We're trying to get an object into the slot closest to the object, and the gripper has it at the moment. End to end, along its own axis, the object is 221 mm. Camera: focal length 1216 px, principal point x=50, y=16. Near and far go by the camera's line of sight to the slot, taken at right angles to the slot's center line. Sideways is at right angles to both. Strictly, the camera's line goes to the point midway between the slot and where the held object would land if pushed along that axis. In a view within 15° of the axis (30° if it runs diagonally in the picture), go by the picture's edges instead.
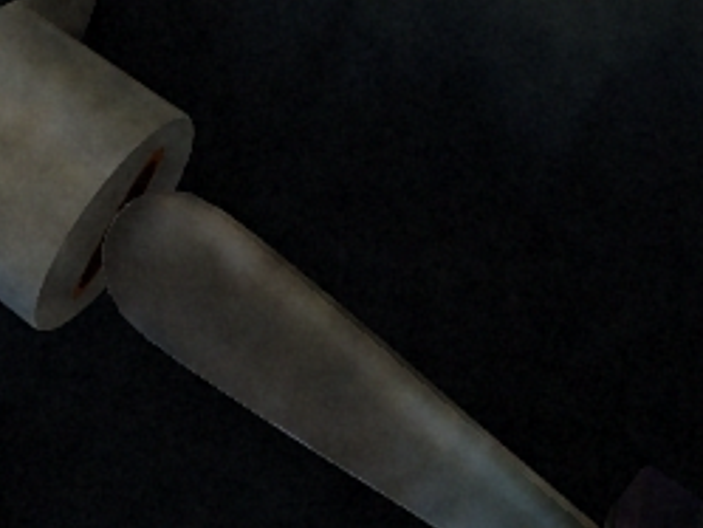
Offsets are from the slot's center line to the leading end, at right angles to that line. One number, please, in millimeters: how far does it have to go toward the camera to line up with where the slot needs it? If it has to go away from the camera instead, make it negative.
-5.2 mm
